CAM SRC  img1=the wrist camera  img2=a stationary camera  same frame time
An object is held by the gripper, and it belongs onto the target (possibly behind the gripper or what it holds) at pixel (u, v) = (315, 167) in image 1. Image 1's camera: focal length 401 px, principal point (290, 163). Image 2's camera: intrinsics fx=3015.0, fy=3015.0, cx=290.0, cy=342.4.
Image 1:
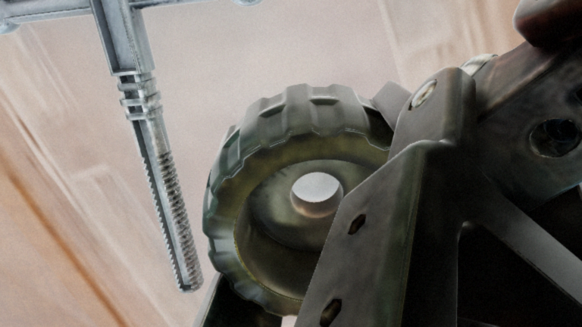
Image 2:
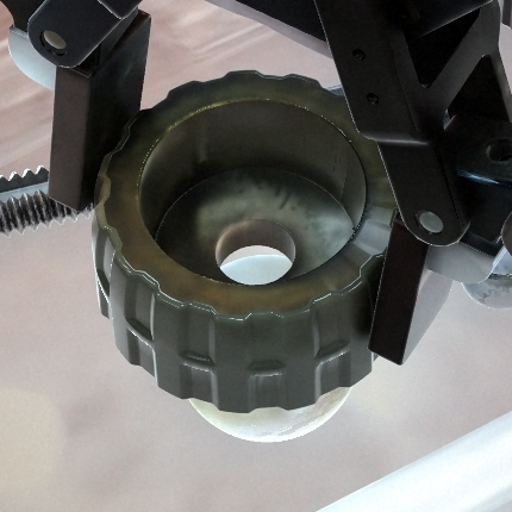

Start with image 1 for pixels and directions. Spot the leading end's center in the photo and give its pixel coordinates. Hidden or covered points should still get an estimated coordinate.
(314, 179)
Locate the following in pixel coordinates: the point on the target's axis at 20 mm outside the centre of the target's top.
(313, 195)
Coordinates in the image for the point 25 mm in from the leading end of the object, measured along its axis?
(320, 226)
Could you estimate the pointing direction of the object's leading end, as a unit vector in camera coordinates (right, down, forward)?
[-0.01, -0.44, 0.90]
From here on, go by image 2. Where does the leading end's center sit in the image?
(256, 280)
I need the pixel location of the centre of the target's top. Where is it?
(270, 289)
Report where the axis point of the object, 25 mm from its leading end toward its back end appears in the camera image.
(253, 204)
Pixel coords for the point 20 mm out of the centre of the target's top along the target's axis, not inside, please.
(274, 221)
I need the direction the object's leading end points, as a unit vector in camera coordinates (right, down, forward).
[0.02, 0.54, 0.84]
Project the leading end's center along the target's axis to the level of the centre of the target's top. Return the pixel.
(256, 291)
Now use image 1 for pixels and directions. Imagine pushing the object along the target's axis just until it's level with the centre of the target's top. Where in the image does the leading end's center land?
(315, 175)
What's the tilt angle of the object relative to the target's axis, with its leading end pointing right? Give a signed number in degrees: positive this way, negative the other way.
-5
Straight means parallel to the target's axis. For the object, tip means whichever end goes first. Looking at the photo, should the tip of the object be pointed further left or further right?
It should be pointed further right.
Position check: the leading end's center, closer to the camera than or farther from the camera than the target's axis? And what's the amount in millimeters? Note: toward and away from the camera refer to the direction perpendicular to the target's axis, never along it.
farther, 3 mm
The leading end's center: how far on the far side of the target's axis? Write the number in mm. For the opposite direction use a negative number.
3
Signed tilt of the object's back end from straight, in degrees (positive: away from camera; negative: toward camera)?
+4°
